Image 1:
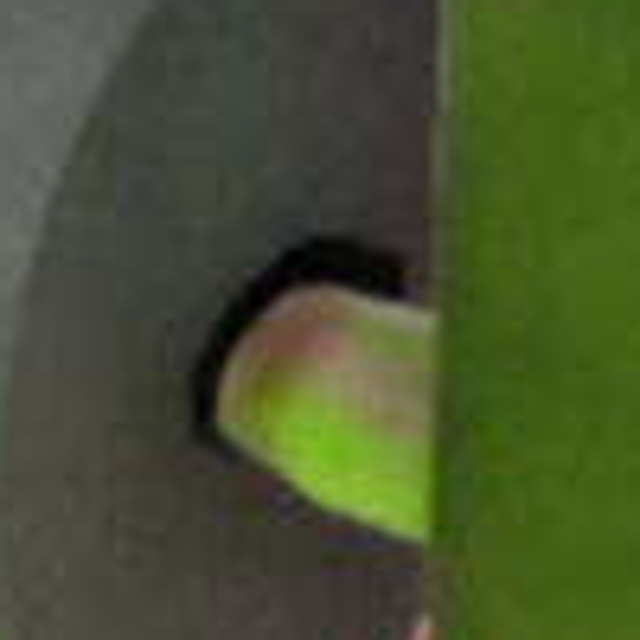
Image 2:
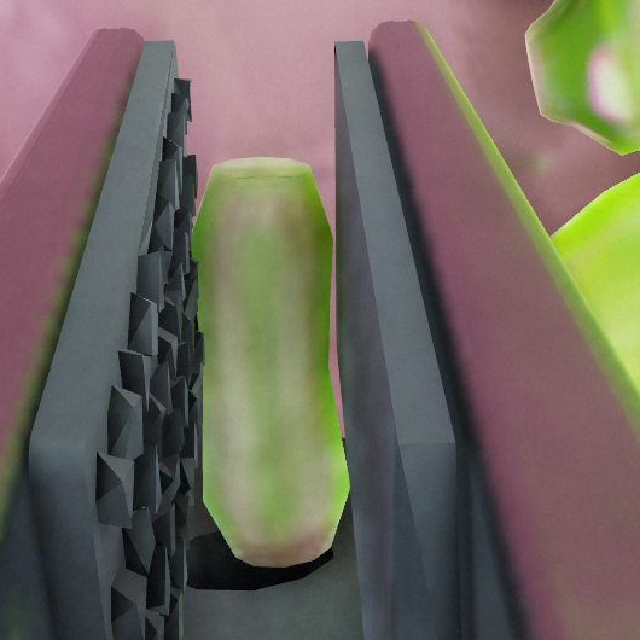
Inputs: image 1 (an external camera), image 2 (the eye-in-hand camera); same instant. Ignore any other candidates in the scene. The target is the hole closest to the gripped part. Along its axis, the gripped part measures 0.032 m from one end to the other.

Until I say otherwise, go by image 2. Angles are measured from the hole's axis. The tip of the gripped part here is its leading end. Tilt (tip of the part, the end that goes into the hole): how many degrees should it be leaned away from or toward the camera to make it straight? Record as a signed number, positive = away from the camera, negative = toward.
6°
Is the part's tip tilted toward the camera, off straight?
Yes.
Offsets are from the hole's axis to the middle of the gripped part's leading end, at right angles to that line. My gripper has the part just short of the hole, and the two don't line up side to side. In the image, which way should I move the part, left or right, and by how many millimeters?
Left, 2.8 mm
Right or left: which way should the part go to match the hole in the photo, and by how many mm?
Left, 2.8 mm
